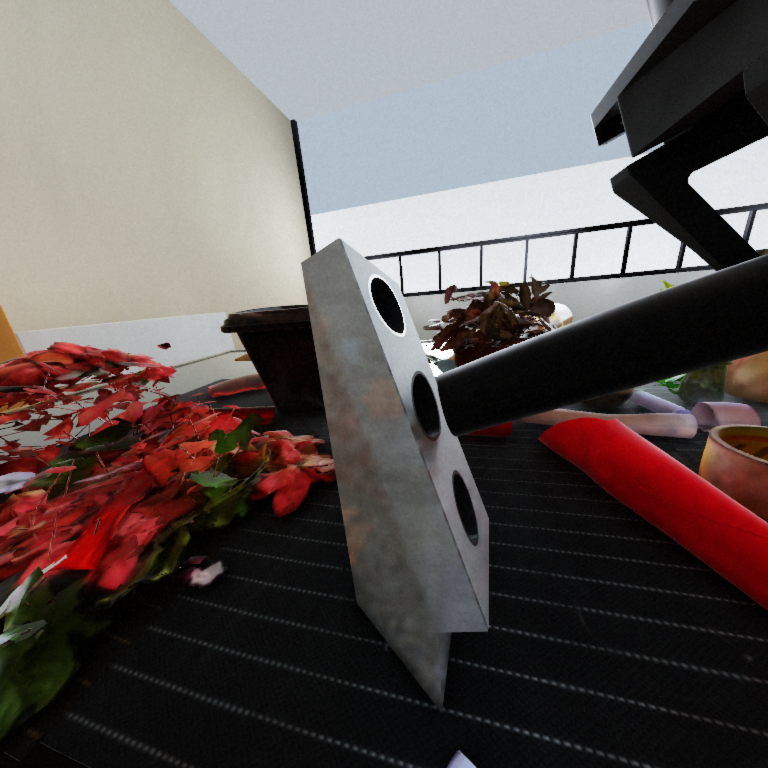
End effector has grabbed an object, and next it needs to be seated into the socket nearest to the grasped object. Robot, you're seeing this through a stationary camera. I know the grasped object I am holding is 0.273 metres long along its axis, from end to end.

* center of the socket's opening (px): (426, 403)
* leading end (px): (447, 404)
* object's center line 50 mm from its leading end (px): (555, 368)
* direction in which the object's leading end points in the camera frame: [-0.86, 0.34, 0.39]
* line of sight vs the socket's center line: 76°
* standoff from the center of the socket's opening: 9.5 mm
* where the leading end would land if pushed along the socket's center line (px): (429, 409)
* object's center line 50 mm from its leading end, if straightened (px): (555, 368)
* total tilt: 2°
